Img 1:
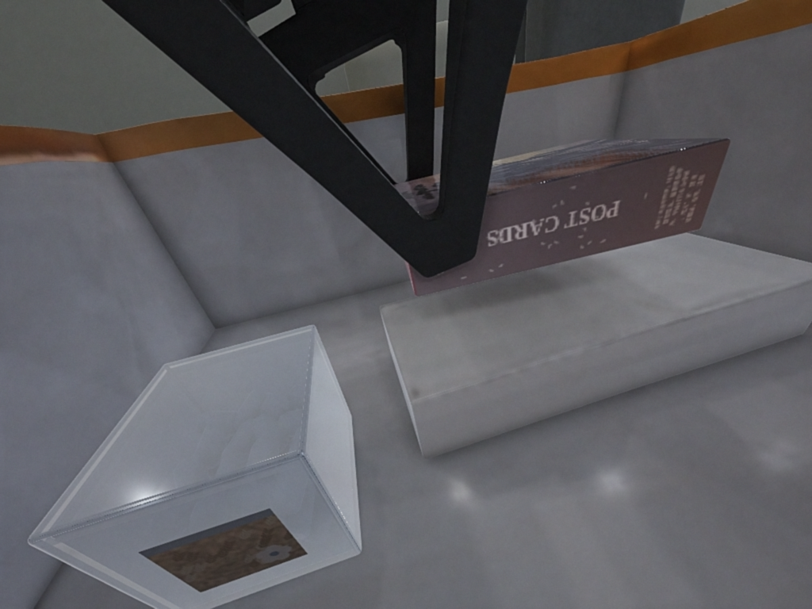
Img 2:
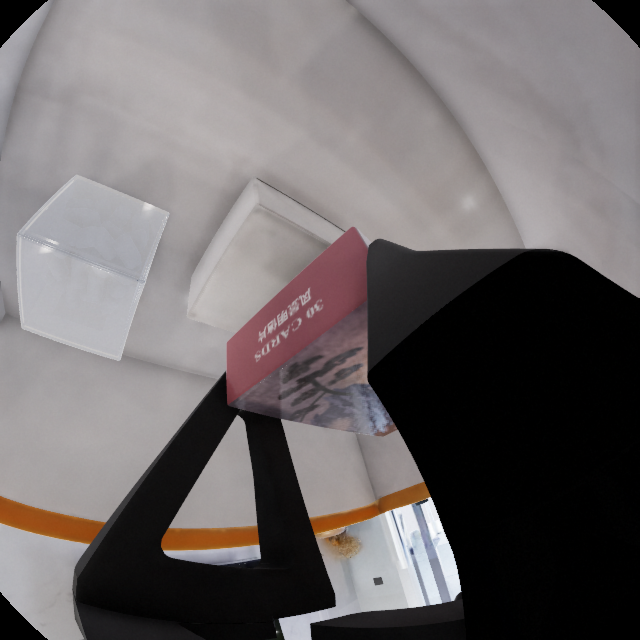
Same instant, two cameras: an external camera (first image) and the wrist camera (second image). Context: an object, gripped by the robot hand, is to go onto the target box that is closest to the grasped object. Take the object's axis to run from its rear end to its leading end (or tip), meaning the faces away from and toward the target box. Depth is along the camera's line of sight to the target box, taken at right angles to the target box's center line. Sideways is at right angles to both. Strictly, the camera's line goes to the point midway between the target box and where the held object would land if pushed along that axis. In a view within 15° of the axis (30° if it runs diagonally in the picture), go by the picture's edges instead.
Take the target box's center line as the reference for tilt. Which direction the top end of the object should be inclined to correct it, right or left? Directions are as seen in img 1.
It should be inclined to the right.
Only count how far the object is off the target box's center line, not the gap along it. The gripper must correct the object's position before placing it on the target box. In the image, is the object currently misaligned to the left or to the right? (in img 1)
To the left
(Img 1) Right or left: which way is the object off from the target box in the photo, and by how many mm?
Left, 22.5 mm
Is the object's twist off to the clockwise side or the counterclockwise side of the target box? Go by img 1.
clockwise
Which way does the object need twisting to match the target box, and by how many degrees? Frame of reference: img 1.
Counterclockwise, 7°
